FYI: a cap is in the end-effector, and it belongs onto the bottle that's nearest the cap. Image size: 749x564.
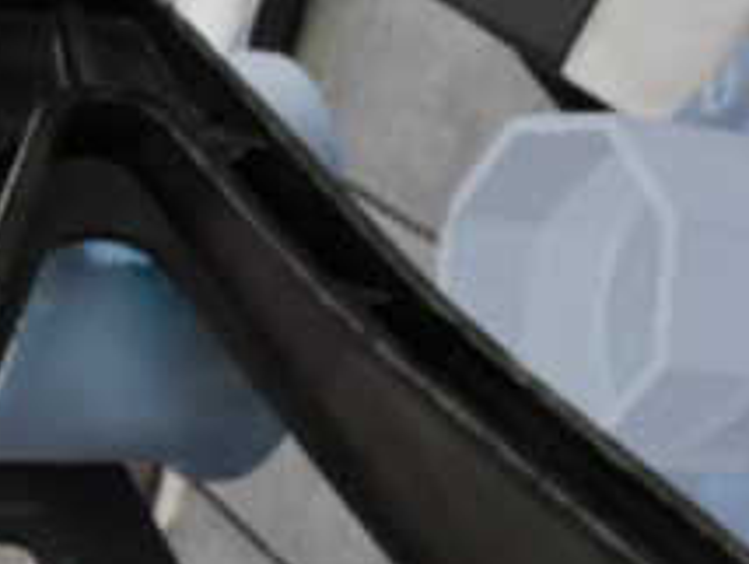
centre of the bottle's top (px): (546, 281)
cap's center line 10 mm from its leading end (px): (112, 251)
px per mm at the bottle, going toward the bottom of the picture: 12.9
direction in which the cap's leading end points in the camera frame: [0.93, 0.13, 0.36]
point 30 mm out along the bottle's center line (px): (223, 237)
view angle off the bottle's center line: 48°
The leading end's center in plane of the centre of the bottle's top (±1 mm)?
no
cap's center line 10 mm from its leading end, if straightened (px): (120, 251)
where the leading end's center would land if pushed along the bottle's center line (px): (465, 296)
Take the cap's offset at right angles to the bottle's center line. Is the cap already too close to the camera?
No
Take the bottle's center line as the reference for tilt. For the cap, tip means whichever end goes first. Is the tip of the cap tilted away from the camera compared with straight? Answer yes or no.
no
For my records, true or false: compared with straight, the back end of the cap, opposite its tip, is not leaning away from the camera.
False
